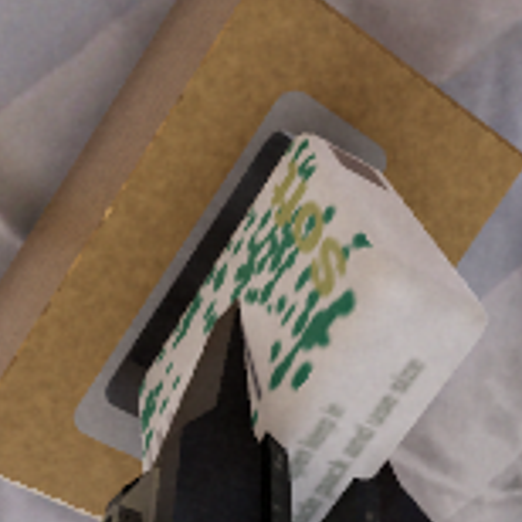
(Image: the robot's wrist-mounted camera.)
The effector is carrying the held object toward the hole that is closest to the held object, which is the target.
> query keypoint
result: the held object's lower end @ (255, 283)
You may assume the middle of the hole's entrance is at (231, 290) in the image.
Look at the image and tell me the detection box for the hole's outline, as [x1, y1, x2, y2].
[97, 123, 363, 442]

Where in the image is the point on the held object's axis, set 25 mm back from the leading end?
(279, 361)

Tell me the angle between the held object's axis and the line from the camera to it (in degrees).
29

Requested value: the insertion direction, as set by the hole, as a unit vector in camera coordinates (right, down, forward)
[-0.27, -0.30, 0.92]

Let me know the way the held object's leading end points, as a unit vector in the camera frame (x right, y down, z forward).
[-0.15, -0.44, 0.89]

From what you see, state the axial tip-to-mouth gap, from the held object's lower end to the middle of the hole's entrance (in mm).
8.1

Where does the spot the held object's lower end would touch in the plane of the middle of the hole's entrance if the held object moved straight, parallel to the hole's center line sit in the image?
(242, 269)

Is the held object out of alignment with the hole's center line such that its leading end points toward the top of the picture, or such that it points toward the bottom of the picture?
Up

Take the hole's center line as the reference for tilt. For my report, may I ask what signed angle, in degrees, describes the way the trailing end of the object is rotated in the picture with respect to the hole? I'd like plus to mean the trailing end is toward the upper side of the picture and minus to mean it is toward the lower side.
-8°

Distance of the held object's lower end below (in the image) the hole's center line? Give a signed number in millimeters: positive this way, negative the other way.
-3.8

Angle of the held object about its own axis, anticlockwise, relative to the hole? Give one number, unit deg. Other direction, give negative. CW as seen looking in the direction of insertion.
5

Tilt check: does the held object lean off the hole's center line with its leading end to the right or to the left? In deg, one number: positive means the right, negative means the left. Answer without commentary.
7

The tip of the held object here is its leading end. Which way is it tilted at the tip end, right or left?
right
